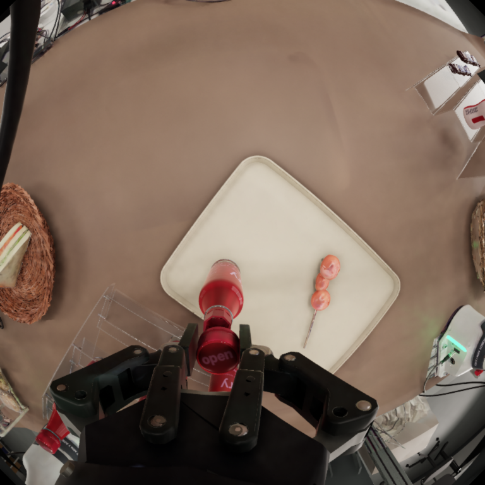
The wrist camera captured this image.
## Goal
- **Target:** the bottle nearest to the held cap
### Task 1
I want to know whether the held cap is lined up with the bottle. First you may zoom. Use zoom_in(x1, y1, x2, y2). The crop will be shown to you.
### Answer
zoom_in(160, 280, 260, 380)
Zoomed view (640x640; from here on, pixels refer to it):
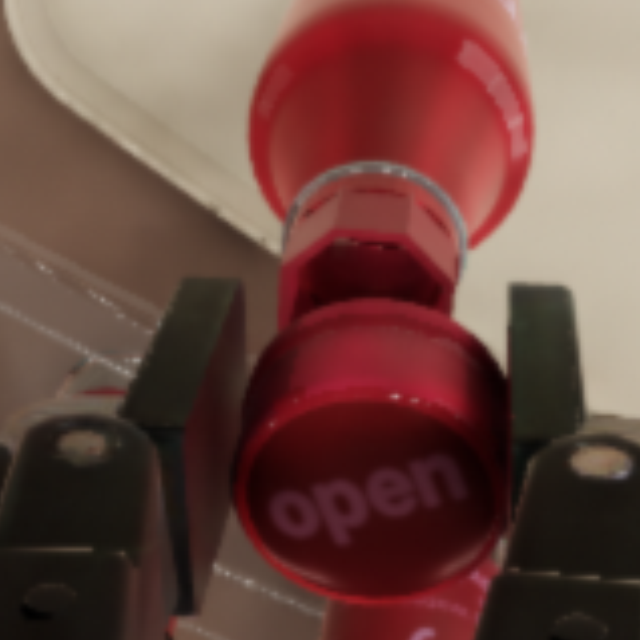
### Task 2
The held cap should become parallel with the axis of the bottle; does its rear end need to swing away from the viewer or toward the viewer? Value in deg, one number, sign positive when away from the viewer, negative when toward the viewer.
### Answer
1
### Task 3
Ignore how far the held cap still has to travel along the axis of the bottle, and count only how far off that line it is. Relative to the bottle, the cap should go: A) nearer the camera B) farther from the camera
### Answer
B
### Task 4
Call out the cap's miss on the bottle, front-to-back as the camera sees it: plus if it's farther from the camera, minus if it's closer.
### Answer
-3.0 mm
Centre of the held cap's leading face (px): (379, 416)
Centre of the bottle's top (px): (365, 308)
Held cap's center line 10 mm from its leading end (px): (374, 464)
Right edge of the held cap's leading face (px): (513, 431)
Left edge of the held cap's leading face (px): (245, 396)
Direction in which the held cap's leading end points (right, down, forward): [-0.04, -0.09, 1.00]
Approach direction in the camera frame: [-0.04, -0.10, 0.99]
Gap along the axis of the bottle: 30.9 mm
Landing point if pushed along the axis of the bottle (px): (392, 291)
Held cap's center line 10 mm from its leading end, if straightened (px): (374, 465)
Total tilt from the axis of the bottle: 1°
